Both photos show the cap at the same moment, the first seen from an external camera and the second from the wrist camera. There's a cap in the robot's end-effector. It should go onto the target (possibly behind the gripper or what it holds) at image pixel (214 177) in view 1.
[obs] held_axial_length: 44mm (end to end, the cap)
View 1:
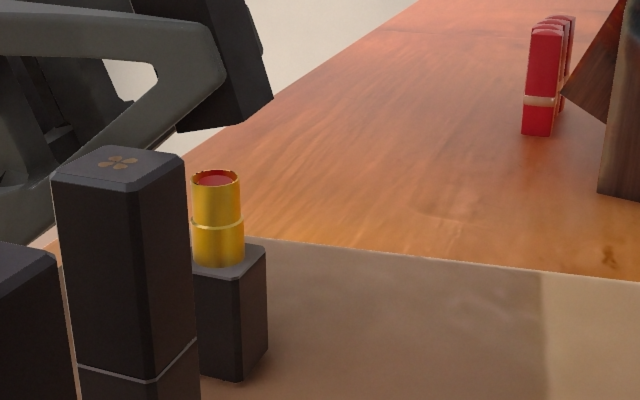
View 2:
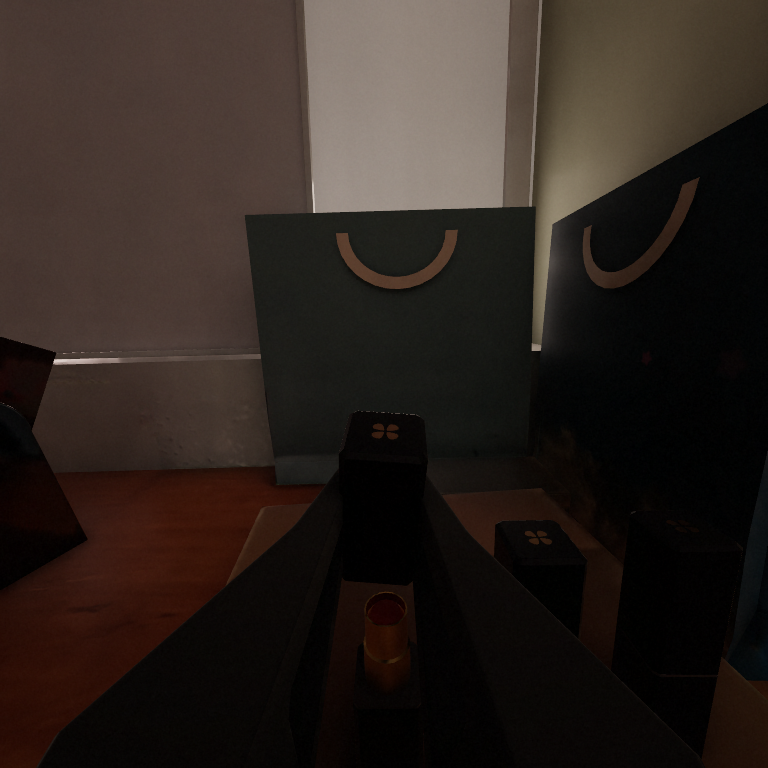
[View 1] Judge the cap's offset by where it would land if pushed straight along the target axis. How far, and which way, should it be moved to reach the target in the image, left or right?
3.7 mm left
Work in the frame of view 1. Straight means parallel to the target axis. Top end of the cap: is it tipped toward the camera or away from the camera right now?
away
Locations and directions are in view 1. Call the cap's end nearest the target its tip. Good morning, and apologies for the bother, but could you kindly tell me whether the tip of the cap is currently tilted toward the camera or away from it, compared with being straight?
Toward
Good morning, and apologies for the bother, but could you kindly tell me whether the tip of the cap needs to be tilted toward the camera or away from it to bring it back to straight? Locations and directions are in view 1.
Away
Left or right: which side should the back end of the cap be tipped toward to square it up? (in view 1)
Right
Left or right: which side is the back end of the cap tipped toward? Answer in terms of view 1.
Left
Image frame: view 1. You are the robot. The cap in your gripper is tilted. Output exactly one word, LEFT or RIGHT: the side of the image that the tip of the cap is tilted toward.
RIGHT
